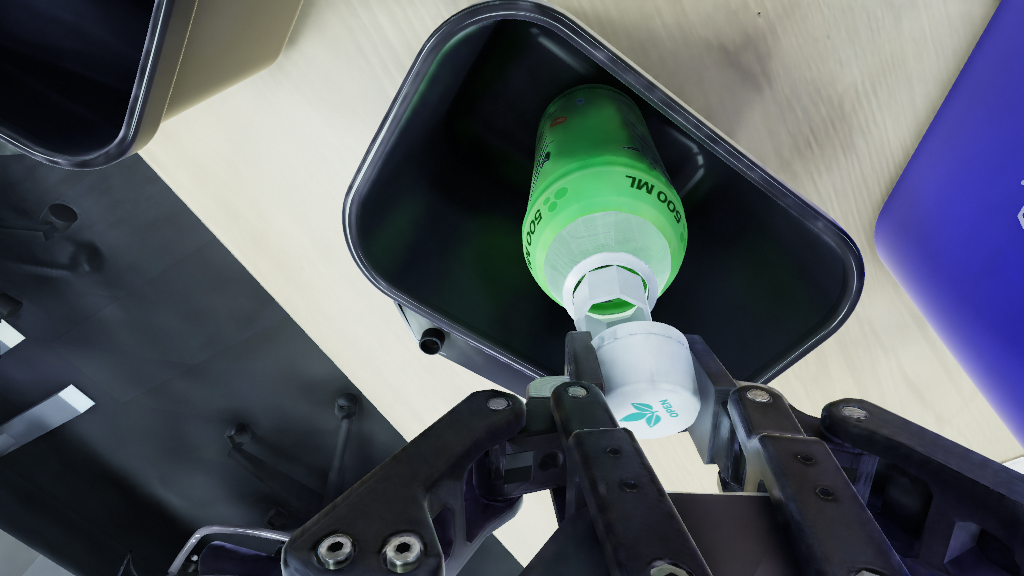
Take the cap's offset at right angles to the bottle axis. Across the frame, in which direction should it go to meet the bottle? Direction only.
left
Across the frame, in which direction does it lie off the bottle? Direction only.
right
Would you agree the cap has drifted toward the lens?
No
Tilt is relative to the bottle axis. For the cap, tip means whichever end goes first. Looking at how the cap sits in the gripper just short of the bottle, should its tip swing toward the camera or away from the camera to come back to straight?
Its tip should swing 15° away from the camera.
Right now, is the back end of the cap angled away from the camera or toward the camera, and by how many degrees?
Away from the camera, 15 degrees
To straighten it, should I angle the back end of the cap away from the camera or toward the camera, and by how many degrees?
Toward the camera, 15 degrees
